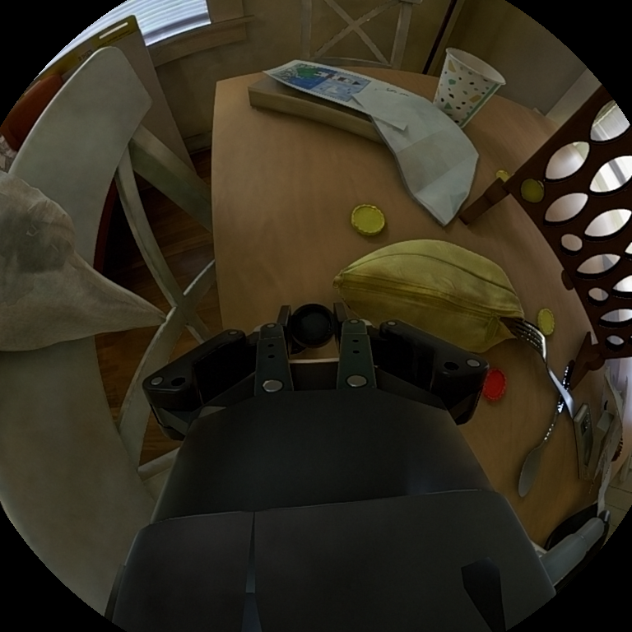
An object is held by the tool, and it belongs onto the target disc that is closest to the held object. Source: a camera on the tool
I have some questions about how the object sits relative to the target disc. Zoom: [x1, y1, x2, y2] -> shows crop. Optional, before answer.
[250, 250, 390, 390]
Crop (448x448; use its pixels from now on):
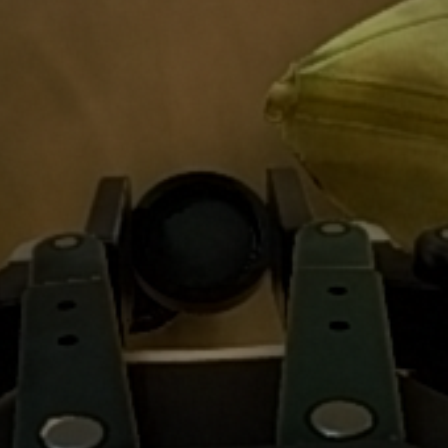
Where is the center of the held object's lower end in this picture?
[200, 249]
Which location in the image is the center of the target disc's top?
[132, 270]
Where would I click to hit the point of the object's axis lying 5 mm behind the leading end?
[201, 238]
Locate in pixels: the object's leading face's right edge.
[272, 248]
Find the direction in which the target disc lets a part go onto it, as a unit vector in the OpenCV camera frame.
[-0.04, 0.16, 0.99]
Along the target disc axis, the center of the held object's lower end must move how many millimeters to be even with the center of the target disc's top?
Can't tell exactly from nearly end-on: probably 19 to 41 mm. A side view would help.
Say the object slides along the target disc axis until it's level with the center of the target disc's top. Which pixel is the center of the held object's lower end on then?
[198, 261]
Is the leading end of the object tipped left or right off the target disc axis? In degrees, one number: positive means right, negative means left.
1
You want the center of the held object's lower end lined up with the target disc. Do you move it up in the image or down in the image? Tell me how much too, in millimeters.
Down, 2.6 mm
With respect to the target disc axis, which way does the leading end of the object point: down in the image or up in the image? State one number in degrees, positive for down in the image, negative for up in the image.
20
